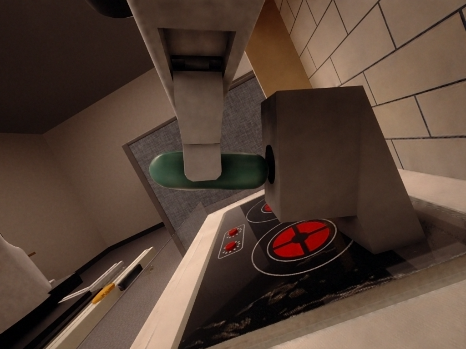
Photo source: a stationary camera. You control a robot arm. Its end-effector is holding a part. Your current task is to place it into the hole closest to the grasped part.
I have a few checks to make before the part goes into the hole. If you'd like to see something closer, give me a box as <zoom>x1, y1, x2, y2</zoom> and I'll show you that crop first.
<zoom>120, 90, 320, 290</zoom>
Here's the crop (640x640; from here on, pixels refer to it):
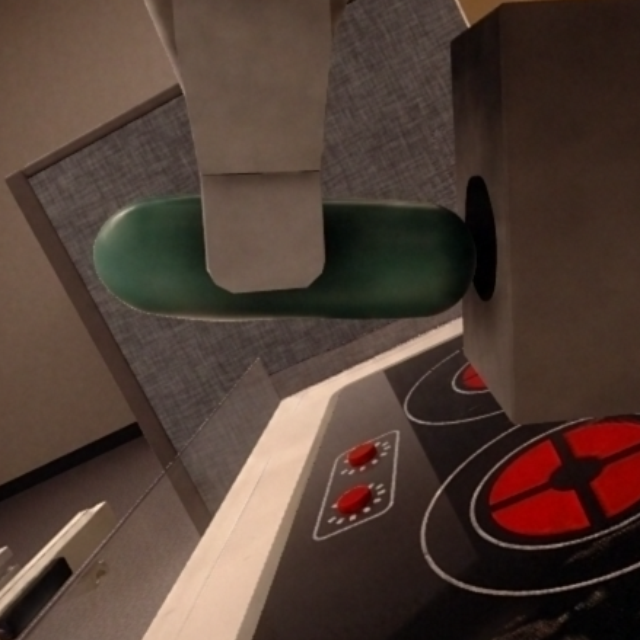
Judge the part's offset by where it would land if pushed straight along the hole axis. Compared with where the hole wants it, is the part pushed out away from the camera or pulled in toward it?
Pushed out
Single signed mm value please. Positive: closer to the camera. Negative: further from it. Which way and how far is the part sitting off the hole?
-2.1
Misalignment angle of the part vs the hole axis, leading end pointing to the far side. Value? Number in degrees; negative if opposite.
+6
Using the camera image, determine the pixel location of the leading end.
(473, 259)
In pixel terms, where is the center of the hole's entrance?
(479, 236)
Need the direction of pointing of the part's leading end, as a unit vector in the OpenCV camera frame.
[0.99, 0.01, 0.16]
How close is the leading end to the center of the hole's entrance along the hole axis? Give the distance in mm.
1.1 mm
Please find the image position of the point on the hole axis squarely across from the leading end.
(474, 237)
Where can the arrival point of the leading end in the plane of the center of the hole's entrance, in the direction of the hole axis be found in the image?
(478, 258)
